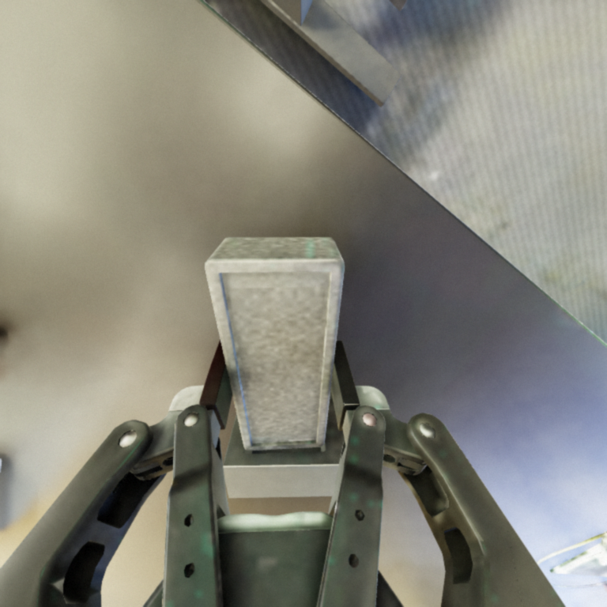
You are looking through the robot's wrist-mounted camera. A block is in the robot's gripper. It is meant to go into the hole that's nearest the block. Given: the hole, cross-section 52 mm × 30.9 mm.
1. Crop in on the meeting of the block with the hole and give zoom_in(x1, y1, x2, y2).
zoom_in(80, 130, 440, 490)
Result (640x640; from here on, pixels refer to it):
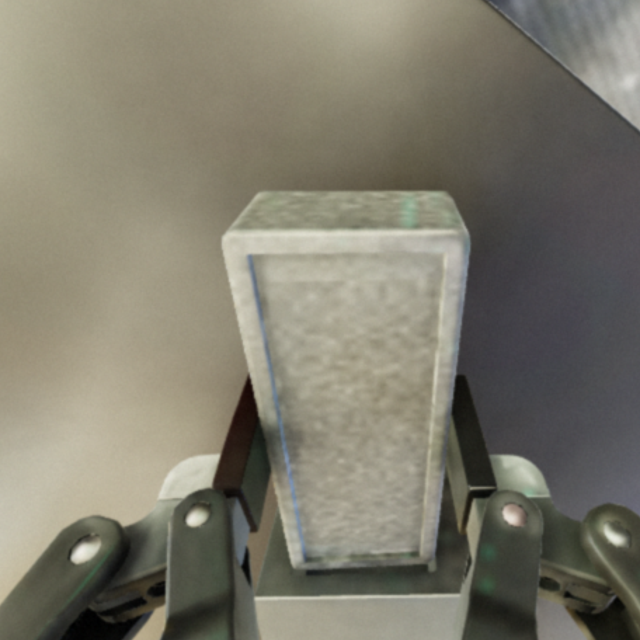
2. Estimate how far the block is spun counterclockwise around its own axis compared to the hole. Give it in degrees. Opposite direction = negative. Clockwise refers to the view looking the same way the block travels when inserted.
+1
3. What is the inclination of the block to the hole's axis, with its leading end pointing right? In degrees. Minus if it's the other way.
0
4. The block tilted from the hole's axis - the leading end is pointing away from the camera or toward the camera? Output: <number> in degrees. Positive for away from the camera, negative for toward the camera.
+6
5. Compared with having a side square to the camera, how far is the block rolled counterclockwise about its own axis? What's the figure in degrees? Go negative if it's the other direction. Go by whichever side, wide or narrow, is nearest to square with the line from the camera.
-3
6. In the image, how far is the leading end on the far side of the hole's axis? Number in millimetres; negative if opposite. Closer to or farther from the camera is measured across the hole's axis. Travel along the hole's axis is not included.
0
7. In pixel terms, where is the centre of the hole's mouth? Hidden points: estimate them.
[365, 534]
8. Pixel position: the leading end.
[365, 530]
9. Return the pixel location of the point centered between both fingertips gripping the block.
[360, 384]
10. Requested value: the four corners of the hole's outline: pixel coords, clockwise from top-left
[304, 501], [429, 499], [437, 573], [288, 575]
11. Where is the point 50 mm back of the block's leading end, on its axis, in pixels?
[361, 439]
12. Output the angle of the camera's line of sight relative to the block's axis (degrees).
31°
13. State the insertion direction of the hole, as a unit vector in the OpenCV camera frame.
[-0.01, 0.90, 0.44]
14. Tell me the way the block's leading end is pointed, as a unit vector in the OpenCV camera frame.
[-0.02, 0.85, 0.53]
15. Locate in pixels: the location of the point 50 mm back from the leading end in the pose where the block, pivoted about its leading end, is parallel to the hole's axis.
[362, 427]
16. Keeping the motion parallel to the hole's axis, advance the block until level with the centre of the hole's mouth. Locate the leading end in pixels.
[365, 535]
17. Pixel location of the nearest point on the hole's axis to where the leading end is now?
[365, 529]
